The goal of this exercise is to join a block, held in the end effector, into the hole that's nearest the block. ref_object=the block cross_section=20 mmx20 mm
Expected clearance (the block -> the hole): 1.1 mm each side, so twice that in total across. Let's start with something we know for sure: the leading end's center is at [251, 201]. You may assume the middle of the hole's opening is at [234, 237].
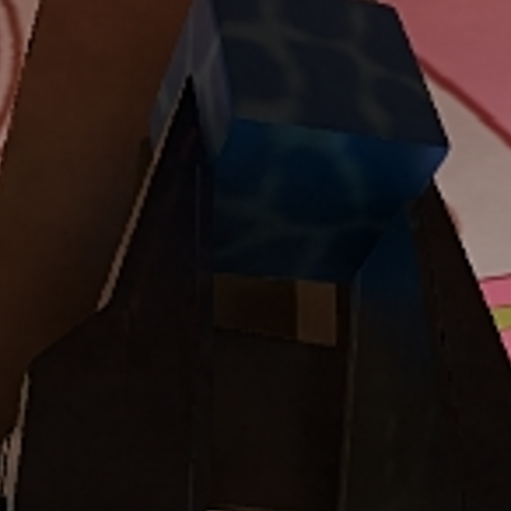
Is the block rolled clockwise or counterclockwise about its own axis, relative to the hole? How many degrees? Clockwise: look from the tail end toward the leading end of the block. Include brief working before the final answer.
Across its leading end, its midline runs from [154, 190] to [341, 211]
Matched to the hole, that would run from [154, 179] to [343, 222]
So it's rolled about 9° counterclockwise
Answer: counterclockwise, 9°
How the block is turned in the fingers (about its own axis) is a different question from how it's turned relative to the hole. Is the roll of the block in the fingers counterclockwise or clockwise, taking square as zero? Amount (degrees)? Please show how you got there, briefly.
Across its leading end, its midline runs from [154, 190] to [341, 211]
Square in the fingers, that would run from [154, 180] to [343, 221]
So it's rolled about 8° counterclockwise
Answer: counterclockwise, 8°
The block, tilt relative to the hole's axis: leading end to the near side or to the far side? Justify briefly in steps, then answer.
If it were straight, the block would be seen about 41° from end-on
It's seen about 46° from end-on
Its tail end leans 46 - 41 = 5° to the far side, so its leading end points to the near side
Answer: near side
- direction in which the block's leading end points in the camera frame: [-0.36, 0.65, 0.67]
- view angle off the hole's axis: 39°
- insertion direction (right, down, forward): [-0.34, 0.59, 0.73]
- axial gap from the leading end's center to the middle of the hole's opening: 6.1 mm
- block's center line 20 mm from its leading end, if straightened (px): [322, 64]
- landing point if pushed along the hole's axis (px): [233, 235]
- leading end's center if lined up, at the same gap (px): [252, 203]
